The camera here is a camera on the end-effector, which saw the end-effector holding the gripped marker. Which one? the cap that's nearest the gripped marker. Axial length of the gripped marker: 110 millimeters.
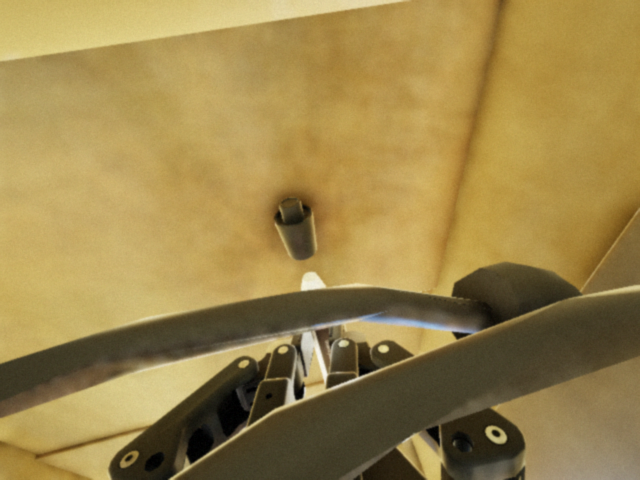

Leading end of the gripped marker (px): (309, 276)
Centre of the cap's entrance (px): (302, 250)
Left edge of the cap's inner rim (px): (289, 254)
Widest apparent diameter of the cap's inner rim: 27 px
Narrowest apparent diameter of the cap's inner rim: 17 px
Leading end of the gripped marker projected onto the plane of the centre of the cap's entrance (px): (305, 260)
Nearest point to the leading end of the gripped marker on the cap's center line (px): (307, 266)
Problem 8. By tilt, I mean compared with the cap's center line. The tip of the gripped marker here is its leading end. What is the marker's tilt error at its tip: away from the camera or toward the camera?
The tip is off by 5° away from the camera.
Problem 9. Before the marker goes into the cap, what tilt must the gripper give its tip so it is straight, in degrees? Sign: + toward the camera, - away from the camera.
+5°
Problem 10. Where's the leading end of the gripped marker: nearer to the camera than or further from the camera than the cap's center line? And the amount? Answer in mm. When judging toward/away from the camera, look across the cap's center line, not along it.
Nearer, 8.6 mm
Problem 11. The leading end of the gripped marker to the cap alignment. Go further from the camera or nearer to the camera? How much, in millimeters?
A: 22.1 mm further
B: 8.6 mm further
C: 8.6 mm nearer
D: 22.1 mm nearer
B
